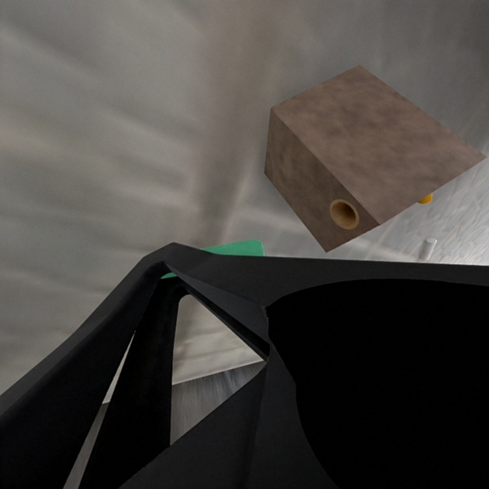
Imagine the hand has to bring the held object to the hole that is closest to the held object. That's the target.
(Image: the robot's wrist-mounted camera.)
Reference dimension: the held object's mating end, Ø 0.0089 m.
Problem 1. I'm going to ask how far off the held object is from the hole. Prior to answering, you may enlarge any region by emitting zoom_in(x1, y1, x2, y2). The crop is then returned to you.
zoom_in(190, 130, 390, 330)
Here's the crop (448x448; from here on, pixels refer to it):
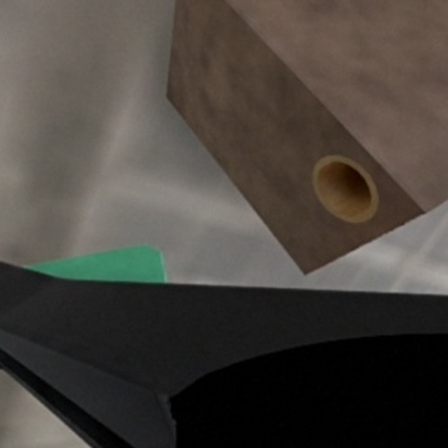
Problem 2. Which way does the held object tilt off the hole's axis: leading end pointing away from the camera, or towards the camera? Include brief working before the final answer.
If it were straight, the held object would be seen about 79° from end-on
It's seen about 95° from end-on
Its back end leans 95 - 79 = 16° away from the camera, so its leading end points towards the camera
Final answer: Towards
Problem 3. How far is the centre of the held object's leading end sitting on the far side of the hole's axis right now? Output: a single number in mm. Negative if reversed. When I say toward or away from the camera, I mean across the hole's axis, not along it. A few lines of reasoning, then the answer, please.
Leading end at x=163, y=266, hole at x=342, y=189
Gap along the axis ≈ 30.8 mm
Pushed straight in, it lands at x=313, y=177
Its miss has a component of 16.9 px away from the camera
Scale that way ≈ 4.2 px/mm
Offset = 16.9 / 4.2 = 4.0 mm
Final answer: 4.0
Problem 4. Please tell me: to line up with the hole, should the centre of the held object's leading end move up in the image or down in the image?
Down
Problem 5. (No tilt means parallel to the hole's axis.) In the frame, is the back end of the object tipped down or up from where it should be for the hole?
up
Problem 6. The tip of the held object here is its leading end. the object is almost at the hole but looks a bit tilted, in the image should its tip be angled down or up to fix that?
its tip should be angled up.
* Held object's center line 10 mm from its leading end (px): x=105, y=277
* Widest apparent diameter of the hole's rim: 63 px
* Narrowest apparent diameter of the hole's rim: 44 px
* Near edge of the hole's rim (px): x=364, y=178
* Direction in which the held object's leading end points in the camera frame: [0.96, -0.18, -0.20]
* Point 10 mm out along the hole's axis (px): x=292, y=220
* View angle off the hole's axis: 52°
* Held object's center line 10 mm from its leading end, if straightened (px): x=111, y=297
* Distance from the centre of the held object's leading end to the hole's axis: 5.9 mm
